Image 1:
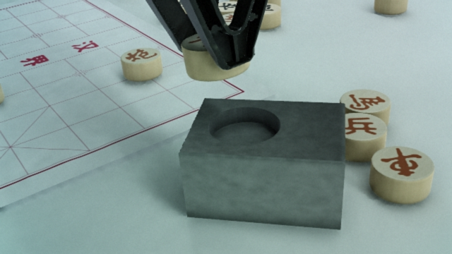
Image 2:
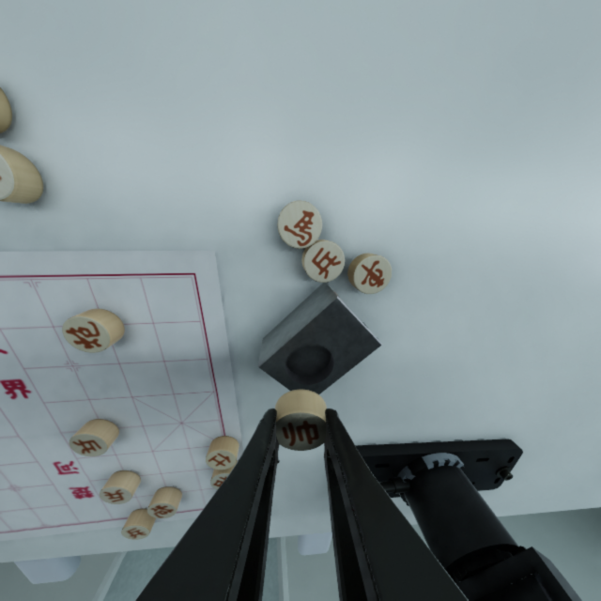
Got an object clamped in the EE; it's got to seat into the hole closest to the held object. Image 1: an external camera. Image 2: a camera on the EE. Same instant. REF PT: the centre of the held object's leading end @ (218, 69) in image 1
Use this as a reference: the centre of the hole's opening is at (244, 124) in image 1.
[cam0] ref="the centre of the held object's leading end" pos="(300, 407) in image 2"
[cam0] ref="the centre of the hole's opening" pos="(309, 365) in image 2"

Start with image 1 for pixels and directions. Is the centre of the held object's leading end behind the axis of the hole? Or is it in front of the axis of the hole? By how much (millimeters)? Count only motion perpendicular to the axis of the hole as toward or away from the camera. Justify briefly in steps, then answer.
Image 1: leading end at (218, 69), hole at (244, 124)
Image 2: leading end at (300, 407), hole at (309, 365)
Let g be the gap along the axis, d the offset away from image 1's camera, and s the offset to the right in image 1
s ≈ -8.6 mm
In image 1 it looks 22.0 mm out along the axis: 0.85 g + 0.52 d + 0.01 s = 22.0
In image 2 it looks 18.0 mm out along the axis: 0.63 g - 0.55 d - 0.55 s = 18.0
Solving: g = 24.0 mm, d = 3.3 mm
Final answer: Behind, 3.3 mm

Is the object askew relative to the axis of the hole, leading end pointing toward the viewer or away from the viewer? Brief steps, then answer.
Leading end at (218, 69)
10 mm back along its center line: (214, 44)
If it were straight, that would be at (216, 44)
The difference has a component of 0.5 px away from the viewer
At about 1.03 px/mm, that's 0.5 / 1.03 = 0.5 mm
Its back end leans asin(0.5 / 10) = 3° that way, so its leading end points toward the viewer
Final answer: Toward

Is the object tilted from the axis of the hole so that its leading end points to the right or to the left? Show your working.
Leading end at (218, 69)
10 mm back along its center line: (214, 44)
If it were straight, that would be at (216, 44)
The difference has a component of 2.2 px to the left
At about 2.67 px/mm, that's 2.2 / 2.67 = 0.8 mm
Its back end leans asin(0.8 / 10) = 5° that way, so its leading end points to the right
Final answer: Right
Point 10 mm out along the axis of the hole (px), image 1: (243, 103)
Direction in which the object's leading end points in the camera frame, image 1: [0.15, 0.87, 0.48]
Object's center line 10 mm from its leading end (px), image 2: (300, 427)
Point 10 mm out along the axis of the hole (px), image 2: (312, 377)
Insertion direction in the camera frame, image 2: [-0.09, -0.34, 0.94]
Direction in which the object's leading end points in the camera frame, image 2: [0.00, -0.38, 0.92]
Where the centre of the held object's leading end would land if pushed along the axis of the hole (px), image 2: (297, 373)
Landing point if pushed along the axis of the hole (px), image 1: (222, 122)
